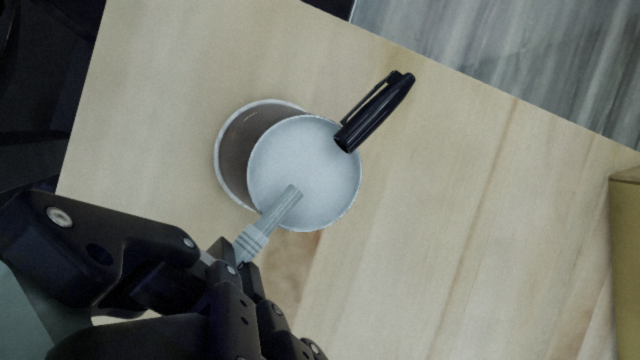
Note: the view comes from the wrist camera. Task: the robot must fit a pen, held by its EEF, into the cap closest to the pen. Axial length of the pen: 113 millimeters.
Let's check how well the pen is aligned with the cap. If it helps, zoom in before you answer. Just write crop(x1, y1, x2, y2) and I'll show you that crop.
crop(250, 110, 410, 270)
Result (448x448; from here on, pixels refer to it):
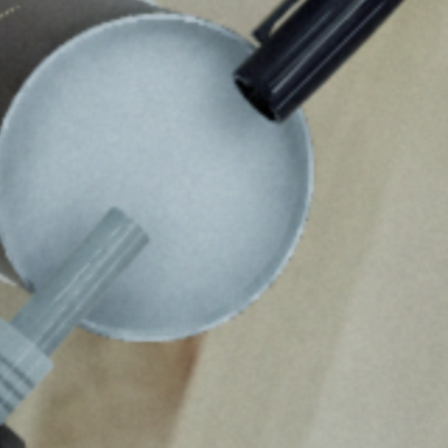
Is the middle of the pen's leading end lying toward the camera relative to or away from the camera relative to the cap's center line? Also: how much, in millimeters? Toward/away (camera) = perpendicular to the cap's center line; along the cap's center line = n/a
Unclear from this view: probably between 10.0 mm toward and 1.0 mm away. I'd look again from closer, or from another side.
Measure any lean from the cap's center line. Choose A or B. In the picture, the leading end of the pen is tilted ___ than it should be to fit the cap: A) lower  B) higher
B
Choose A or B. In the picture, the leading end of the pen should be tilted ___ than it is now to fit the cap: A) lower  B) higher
A
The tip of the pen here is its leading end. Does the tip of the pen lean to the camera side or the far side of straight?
It leans to the far side, by 11°.
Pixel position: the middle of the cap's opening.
(255, 99)
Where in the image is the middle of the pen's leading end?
(130, 224)
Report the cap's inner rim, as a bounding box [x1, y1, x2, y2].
[234, 78, 276, 120]
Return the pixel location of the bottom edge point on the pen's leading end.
(149, 241)
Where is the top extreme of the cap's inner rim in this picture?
(235, 78)
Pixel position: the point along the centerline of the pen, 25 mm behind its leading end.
(33, 334)
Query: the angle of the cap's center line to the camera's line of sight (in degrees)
78°
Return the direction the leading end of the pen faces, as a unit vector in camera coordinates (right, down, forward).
[0.63, -0.73, 0.28]
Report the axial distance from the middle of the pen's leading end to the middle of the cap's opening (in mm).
31.4 mm
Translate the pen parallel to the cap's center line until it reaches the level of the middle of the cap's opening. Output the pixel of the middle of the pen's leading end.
(257, 99)
